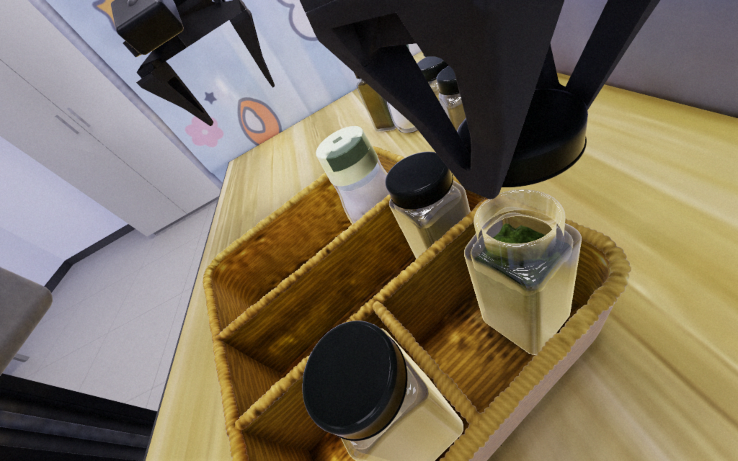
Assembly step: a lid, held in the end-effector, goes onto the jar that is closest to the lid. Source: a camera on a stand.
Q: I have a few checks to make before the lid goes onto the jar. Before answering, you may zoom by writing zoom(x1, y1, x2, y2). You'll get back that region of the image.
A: zoom(410, 80, 630, 300)
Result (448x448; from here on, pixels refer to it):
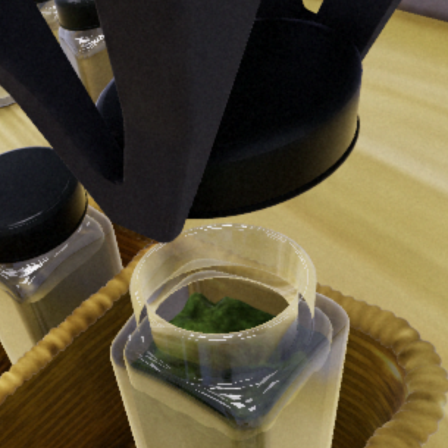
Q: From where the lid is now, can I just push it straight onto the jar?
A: Not yet. Shift the lid 2 mm left and 5 mm to the near side. Then push it straight on.
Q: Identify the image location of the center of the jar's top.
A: (215, 276)
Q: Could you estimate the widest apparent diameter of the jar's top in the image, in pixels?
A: 187 px
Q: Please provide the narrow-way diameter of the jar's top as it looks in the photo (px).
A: 122 px
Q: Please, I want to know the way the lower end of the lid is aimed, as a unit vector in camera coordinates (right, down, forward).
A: [0.40, 0.64, 0.65]
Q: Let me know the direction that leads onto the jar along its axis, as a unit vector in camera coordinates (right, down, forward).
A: [0.40, 0.64, 0.65]
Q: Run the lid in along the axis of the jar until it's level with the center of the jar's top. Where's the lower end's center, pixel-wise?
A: (225, 259)
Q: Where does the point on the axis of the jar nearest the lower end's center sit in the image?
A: (205, 161)
